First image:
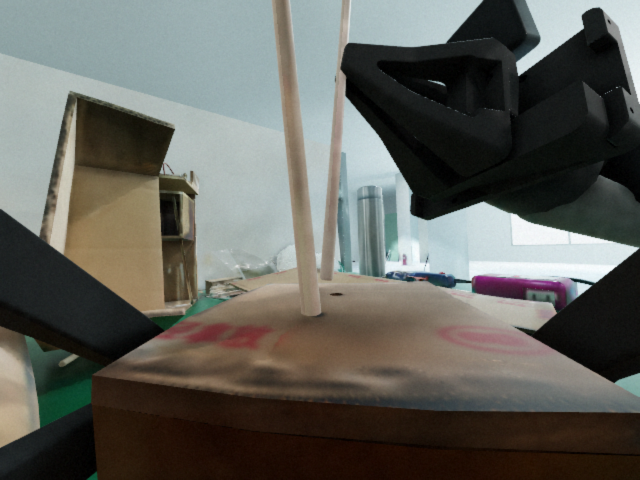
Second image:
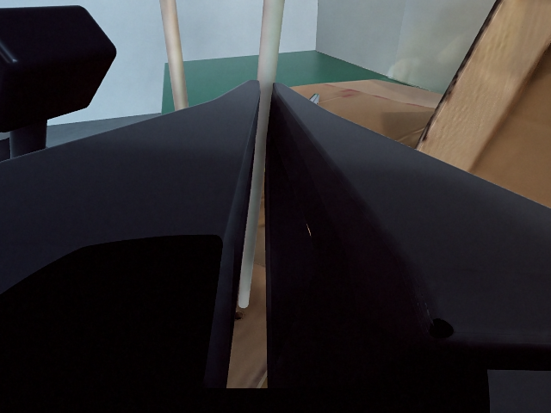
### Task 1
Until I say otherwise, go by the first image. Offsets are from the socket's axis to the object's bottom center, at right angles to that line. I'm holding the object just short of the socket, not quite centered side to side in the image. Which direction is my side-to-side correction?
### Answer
Rightward.
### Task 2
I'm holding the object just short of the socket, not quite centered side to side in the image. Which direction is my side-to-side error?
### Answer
Leftward.
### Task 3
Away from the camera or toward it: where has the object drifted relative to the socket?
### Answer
Away from it
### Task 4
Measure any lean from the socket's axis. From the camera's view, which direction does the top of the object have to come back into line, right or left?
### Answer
Left
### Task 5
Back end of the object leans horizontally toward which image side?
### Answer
Right
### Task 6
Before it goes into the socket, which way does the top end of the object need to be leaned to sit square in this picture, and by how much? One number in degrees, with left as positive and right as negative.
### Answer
6°
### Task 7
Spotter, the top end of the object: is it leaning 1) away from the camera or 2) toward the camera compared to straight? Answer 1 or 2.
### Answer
1
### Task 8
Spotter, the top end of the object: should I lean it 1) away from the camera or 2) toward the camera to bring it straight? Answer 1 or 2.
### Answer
2
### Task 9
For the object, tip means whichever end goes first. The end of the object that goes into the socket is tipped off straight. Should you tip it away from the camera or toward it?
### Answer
away
